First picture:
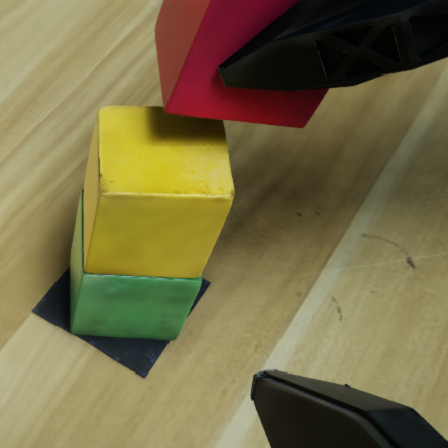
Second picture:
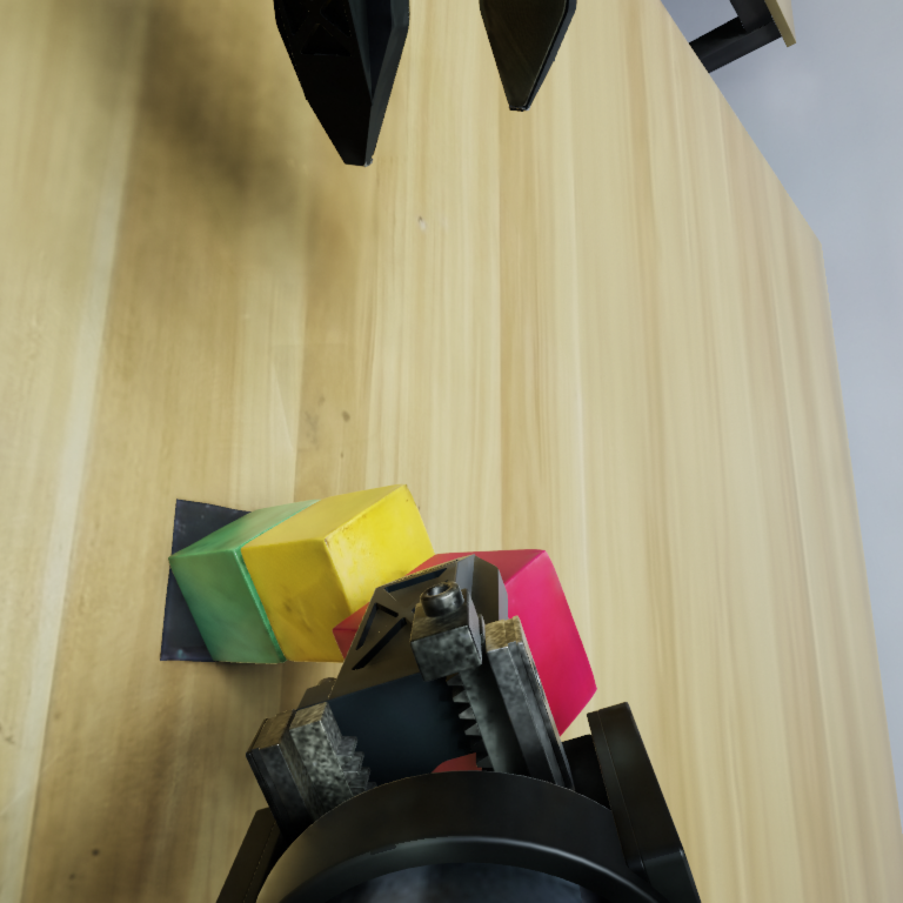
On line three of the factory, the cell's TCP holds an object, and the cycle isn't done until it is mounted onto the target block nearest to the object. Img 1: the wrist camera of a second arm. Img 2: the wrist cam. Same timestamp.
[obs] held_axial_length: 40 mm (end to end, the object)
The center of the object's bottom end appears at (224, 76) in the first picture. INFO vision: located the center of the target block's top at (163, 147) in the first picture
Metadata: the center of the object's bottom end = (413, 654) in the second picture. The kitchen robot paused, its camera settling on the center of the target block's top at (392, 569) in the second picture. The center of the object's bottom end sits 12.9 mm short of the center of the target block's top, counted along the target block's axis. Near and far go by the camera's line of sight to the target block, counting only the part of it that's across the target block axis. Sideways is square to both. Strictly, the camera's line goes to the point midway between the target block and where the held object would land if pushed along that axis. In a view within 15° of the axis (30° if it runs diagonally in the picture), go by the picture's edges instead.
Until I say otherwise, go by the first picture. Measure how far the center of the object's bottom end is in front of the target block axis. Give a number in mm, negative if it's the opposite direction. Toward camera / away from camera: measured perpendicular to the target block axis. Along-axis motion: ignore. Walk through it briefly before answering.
The first picture: leading end at (224, 76), target block at (163, 147)
The second picture: leading end at (413, 654), target block at (392, 569)
Let g be the gap along the axis, d the offset away from the first picture's camera, and s the offset to the right in the first picture
s ≈ 10.4 mm
In the first picture it looks 23.6 mm out along the axis: 0.74 g + 0.67 d - 0.02 s = 23.6
In the second picture it looks 22.4 mm across the axis (down is positive): 0.99 d + 0.14 s = 22.4
Solving: g = 13.0 mm, d = 21.2 mm
So: -21.2
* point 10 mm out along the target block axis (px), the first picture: (170, 122)
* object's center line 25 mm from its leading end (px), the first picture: (260, 0)
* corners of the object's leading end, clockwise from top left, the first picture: (152, 29), (278, 42), (303, 130), (163, 114)
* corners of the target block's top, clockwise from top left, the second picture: (320, 538), (408, 480), (453, 594), (375, 667)
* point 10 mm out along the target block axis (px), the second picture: (418, 567)
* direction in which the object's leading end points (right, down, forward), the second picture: [-0.70, 0.12, 0.71]
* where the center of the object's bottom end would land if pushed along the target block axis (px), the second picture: (379, 653)
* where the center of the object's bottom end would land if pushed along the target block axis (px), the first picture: (212, 110)
